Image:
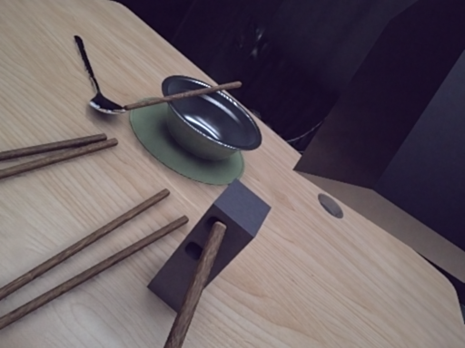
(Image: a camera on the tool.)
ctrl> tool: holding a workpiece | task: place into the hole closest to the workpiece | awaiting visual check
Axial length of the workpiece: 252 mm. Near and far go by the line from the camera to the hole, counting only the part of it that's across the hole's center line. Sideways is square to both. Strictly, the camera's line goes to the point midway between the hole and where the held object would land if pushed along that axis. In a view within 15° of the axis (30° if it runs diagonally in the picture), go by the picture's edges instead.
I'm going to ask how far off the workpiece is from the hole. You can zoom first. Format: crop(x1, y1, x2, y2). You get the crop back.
crop(170, 190, 270, 290)
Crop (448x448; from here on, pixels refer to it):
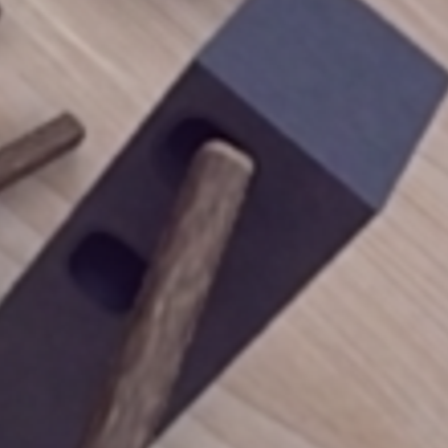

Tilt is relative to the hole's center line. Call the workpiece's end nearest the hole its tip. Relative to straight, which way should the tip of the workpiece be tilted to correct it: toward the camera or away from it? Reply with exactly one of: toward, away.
away

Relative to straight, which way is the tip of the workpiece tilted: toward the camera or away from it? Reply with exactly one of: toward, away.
toward

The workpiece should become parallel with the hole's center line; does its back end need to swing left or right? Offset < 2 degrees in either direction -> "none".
left

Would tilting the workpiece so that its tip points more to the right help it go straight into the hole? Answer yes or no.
yes

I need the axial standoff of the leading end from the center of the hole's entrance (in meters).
0.006

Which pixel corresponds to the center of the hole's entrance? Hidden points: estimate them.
(203, 161)

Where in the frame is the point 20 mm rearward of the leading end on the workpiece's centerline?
(177, 279)

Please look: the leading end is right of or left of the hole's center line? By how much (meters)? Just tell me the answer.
0.002 m right

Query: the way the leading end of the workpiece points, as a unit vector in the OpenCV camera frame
[0.24, -0.57, 0.79]

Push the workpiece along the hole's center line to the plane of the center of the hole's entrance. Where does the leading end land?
(240, 140)

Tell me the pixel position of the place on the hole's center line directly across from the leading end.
(185, 184)

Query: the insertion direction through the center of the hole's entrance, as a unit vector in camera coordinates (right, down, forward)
[0.35, -0.37, 0.86]

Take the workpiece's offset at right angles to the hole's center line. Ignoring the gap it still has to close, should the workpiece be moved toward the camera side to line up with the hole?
No

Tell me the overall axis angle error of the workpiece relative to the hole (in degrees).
14
